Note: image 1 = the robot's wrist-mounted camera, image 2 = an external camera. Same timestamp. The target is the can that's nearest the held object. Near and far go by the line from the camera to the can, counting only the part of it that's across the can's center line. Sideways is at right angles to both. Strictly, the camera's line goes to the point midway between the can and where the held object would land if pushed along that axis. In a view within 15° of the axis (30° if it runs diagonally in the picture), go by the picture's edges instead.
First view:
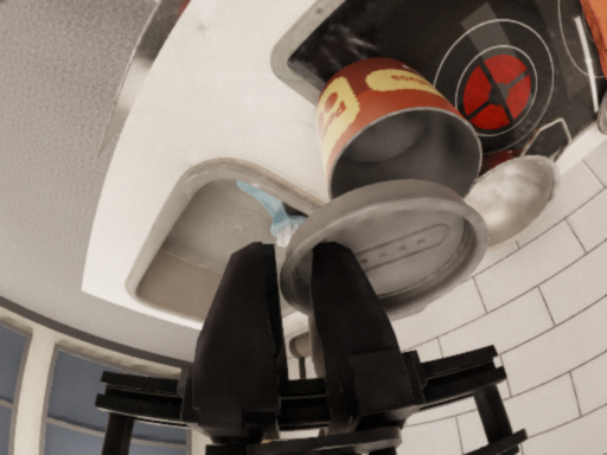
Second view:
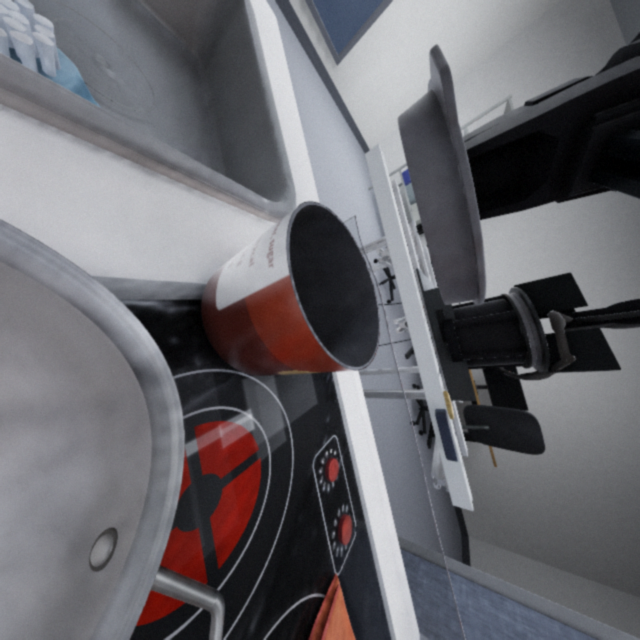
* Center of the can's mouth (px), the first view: (409, 181)
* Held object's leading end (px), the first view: (381, 251)
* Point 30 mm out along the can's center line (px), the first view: (436, 242)
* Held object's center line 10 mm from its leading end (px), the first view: (389, 278)
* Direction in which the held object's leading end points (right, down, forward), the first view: [-0.08, -0.75, 0.65]
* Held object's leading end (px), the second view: (422, 222)
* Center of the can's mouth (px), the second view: (347, 285)
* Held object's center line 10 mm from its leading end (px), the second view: (456, 208)
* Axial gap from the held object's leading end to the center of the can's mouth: 29.3 mm
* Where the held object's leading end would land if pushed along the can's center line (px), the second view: (351, 255)
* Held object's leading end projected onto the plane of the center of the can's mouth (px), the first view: (363, 189)
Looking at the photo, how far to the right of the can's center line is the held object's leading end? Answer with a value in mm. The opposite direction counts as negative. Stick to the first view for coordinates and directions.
-18.1
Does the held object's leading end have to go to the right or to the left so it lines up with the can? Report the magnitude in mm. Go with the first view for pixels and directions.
18.1 mm right
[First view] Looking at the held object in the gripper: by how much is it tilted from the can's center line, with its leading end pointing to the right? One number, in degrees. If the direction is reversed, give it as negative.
-1
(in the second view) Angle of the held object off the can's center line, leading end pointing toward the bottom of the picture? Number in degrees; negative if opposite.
-1
